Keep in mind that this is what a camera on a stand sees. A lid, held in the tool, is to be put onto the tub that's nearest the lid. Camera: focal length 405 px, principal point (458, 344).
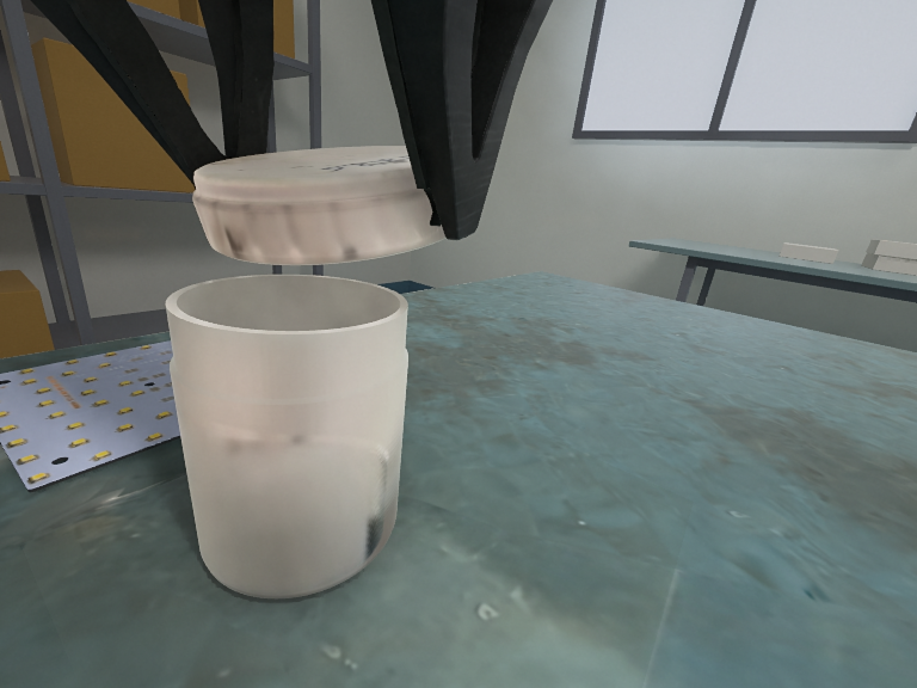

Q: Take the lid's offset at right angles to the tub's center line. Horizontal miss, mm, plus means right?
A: 11.5 mm

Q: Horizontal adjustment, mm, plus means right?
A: -11.5 mm

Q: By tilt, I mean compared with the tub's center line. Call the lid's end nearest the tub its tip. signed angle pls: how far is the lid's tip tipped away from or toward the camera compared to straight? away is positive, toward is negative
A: +7.8°

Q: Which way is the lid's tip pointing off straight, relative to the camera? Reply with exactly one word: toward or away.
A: away

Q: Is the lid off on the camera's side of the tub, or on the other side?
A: the other side
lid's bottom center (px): (345, 224)
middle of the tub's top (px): (298, 297)
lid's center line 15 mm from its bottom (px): (334, 161)
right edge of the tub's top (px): (407, 299)
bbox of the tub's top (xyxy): [166, 274, 408, 334]
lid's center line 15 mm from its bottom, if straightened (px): (346, 161)
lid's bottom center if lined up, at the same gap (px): (296, 224)
